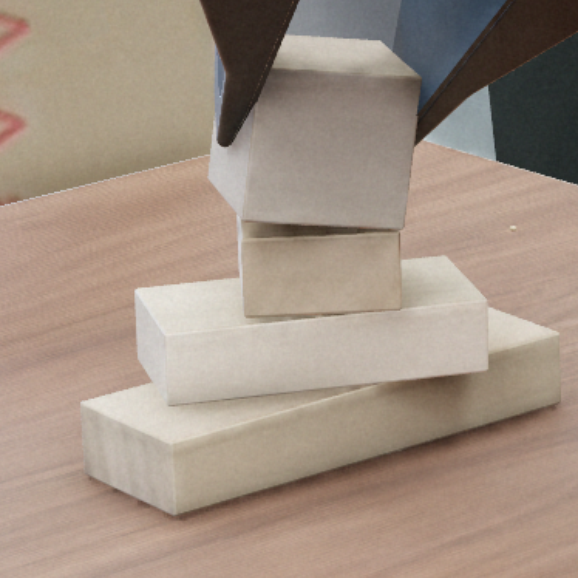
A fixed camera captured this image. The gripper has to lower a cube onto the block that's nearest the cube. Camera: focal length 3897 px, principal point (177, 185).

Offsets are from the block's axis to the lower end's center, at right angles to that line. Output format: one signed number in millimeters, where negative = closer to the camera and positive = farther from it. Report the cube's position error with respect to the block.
-4.4

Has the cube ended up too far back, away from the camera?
No

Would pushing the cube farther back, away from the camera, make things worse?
No

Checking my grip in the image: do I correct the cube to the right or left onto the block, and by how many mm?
Right, 2.2 mm

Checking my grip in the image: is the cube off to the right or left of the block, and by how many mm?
Left, 2.2 mm

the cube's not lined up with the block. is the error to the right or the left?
to the left

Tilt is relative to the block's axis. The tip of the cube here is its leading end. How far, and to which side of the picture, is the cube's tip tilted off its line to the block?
9° to the left

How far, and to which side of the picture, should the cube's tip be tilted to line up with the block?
9° to the right

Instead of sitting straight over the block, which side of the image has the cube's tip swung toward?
Left

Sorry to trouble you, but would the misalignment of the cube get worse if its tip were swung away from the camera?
No
